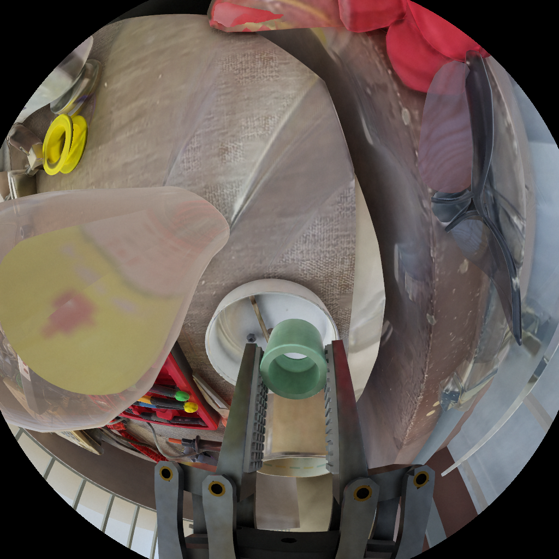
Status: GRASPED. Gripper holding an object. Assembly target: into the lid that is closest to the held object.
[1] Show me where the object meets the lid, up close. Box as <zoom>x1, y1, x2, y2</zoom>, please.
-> <zoom>130, 120, 440, 430</zoom>
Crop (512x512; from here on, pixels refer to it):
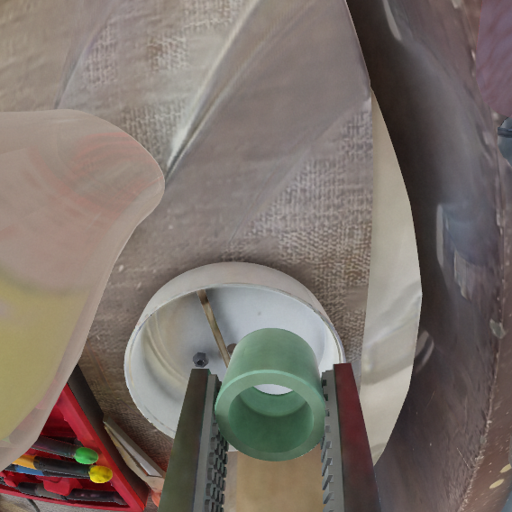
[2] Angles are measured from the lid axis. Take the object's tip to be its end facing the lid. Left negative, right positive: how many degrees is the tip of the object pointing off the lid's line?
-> 7°
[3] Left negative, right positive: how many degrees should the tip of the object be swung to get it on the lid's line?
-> -7°
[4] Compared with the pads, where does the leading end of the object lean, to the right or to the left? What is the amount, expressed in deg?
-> 1° left
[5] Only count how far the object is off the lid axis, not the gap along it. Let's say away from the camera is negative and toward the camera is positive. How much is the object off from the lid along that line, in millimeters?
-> +25.0 mm
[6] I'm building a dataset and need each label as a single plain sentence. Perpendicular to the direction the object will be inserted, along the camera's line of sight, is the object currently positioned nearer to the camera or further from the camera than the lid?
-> It is positioned nearer to the camera.
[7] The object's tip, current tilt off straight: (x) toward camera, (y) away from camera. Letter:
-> y
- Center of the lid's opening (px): [234, 384]
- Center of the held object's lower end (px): [274, 365]
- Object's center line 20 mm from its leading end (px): [272, 396]
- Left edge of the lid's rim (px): [128, 386]
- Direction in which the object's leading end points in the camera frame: [0.10, -0.15, 0.98]
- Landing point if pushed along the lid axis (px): [269, 332]
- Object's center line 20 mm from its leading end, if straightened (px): [281, 409]
